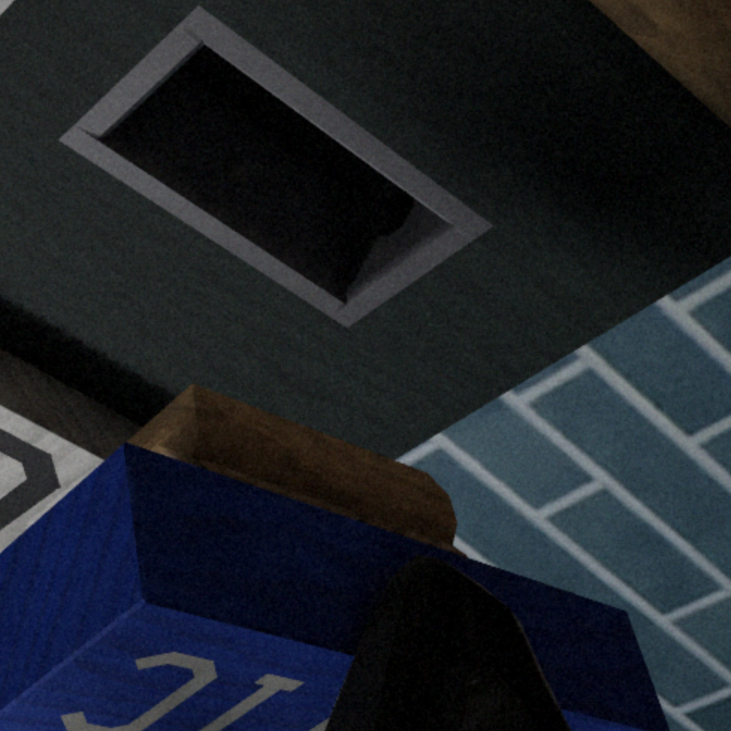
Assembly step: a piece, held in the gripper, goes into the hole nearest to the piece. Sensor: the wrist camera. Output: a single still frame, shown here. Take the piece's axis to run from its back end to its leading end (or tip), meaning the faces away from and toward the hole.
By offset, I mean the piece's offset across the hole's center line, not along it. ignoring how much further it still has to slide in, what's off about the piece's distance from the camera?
it's too far
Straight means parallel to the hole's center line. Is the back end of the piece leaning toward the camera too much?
No
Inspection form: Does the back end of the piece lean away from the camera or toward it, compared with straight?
The back end leans 2° away from the camera.
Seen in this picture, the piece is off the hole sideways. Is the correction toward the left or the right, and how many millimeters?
Toward the left, 1.6 mm
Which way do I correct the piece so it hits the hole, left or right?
left
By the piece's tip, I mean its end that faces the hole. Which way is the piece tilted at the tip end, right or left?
Left
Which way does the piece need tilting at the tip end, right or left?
Right
